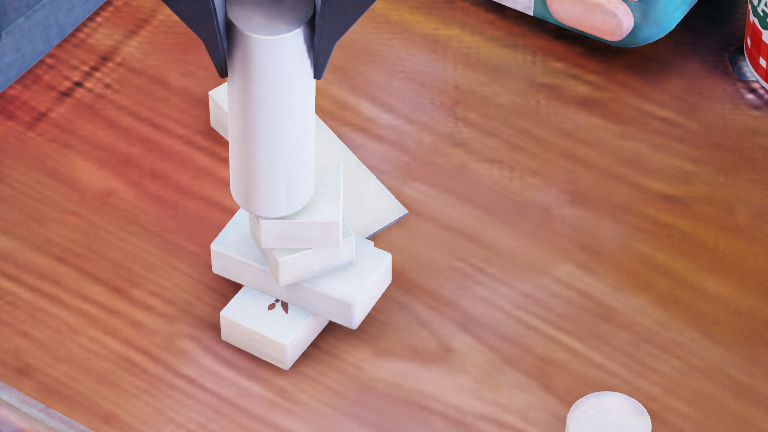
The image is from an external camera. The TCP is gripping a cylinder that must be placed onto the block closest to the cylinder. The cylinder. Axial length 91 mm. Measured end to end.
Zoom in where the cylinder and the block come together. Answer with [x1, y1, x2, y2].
[140, 0, 530, 390]
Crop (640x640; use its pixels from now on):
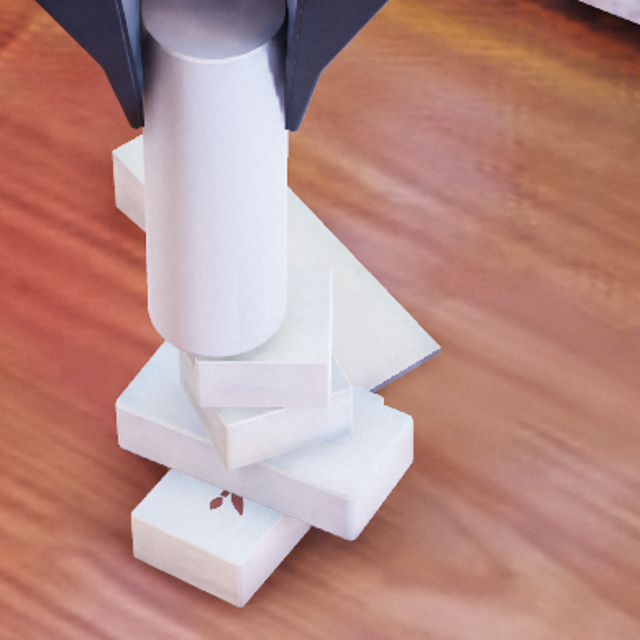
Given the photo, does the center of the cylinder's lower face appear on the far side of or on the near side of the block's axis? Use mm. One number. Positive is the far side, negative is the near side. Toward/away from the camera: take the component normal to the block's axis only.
0
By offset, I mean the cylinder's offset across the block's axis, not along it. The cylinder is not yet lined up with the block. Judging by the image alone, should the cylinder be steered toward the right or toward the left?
Toward the right
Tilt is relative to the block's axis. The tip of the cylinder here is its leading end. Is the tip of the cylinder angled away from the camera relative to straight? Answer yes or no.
yes
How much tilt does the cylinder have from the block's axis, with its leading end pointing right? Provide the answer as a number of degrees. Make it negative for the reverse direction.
0
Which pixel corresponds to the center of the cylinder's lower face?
(217, 306)
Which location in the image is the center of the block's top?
(264, 313)
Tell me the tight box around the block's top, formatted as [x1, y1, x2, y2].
[195, 265, 332, 362]
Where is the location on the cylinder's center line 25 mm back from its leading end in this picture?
(214, 229)
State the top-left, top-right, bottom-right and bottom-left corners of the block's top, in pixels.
(200, 265), (332, 266), (329, 362), (195, 362)
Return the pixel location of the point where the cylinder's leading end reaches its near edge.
(219, 358)
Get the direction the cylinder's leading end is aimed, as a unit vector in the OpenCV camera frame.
[-0.01, 0.66, 0.75]
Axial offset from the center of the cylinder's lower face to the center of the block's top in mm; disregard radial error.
3 mm
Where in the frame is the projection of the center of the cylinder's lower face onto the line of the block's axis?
(264, 304)
